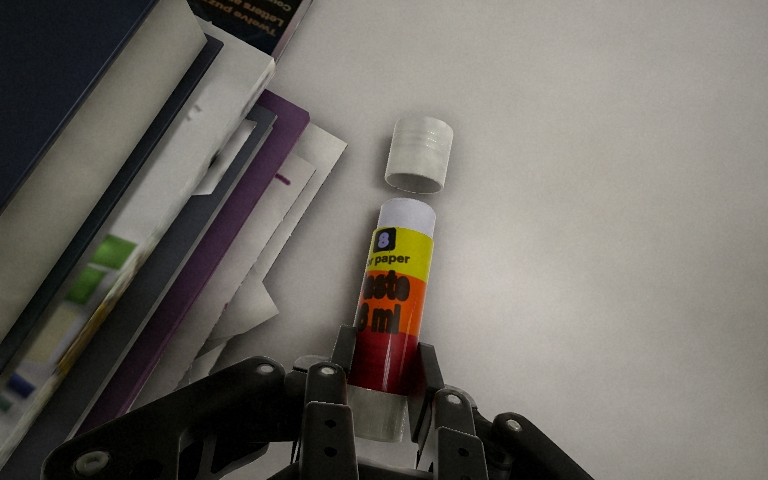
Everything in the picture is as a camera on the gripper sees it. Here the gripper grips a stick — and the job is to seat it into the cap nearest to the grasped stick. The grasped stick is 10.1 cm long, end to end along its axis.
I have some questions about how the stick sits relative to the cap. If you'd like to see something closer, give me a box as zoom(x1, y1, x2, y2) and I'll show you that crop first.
zoom(270, 170, 550, 450)
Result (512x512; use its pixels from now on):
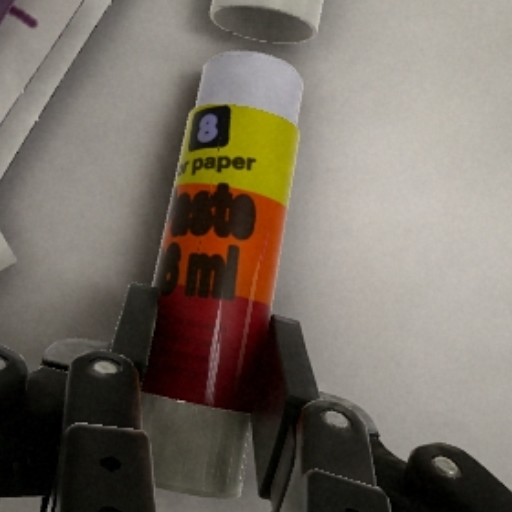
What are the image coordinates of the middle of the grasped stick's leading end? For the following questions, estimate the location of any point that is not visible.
(254, 69)
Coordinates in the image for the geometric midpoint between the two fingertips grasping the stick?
(204, 337)
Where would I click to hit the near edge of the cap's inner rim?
(266, 8)
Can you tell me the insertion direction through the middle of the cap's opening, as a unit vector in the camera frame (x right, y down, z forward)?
[0.19, -0.97, 0.17]
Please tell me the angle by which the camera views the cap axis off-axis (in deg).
72
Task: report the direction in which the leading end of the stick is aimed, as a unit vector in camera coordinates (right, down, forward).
[0.19, -0.93, 0.31]
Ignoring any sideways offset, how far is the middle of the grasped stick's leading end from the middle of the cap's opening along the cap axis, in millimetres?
11.8 mm
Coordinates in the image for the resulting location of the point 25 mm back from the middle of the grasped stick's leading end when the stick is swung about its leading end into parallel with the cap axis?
(236, 161)
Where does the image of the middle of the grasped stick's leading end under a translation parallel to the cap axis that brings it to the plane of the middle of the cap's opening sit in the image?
(262, 28)
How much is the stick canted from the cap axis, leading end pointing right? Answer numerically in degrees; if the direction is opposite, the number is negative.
0
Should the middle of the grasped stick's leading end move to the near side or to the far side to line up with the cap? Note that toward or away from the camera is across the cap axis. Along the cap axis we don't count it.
Near side
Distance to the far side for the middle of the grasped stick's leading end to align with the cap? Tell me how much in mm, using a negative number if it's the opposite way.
-2.4
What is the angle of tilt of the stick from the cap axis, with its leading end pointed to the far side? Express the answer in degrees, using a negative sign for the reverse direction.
9
